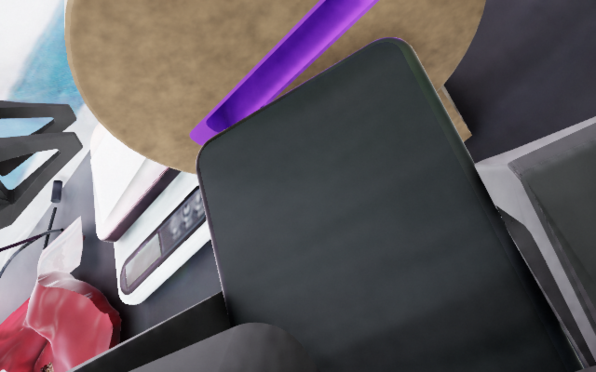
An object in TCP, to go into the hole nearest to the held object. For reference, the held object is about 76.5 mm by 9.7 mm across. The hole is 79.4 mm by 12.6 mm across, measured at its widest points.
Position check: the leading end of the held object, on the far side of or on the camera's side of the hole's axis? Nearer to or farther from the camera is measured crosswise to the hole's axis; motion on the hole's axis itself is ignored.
Far side

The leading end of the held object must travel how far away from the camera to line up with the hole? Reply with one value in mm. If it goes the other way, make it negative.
-3.0
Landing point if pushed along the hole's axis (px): (282, 68)
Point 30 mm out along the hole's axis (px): (315, 128)

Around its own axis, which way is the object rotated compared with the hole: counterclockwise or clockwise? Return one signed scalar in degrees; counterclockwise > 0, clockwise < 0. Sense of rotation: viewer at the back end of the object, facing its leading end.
-15

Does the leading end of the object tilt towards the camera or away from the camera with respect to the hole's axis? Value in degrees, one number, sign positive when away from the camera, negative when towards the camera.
-5

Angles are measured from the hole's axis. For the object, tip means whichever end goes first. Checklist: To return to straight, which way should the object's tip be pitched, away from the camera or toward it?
The tip should be pitched 5° away from the camera.
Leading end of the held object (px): (291, 96)
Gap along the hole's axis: 12.6 mm

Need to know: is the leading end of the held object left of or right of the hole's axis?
Left

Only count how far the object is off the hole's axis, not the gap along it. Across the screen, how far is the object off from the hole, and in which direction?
3.5 mm to the left

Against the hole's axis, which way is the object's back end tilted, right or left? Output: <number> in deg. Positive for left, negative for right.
-1
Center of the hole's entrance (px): (290, 58)
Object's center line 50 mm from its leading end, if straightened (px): (338, 235)
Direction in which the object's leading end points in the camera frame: [-0.28, -0.84, 0.46]
